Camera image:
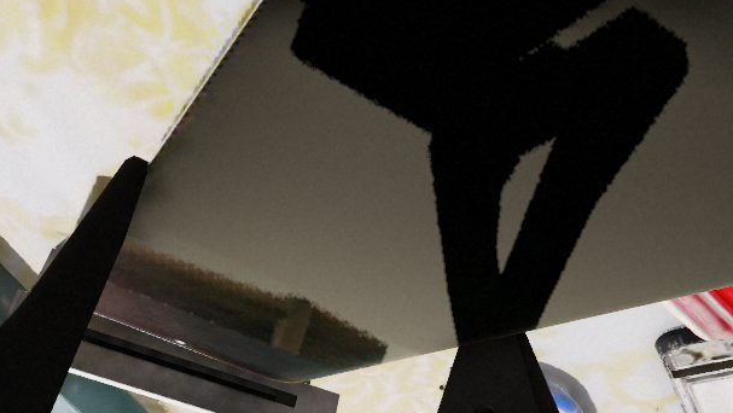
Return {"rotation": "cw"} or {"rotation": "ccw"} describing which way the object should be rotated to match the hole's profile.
{"rotation": "ccw"}

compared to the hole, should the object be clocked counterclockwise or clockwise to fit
counterclockwise

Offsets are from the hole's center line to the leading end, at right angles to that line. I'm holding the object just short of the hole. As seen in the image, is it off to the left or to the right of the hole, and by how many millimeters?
To the left, 3 mm

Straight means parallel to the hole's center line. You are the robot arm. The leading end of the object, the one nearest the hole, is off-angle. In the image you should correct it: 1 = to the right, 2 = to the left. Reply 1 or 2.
1

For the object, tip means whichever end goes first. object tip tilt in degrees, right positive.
-8

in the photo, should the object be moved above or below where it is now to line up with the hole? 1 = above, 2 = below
2

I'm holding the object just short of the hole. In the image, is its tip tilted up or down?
Down

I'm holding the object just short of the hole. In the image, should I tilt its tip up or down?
Up

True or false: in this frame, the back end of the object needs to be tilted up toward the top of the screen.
False
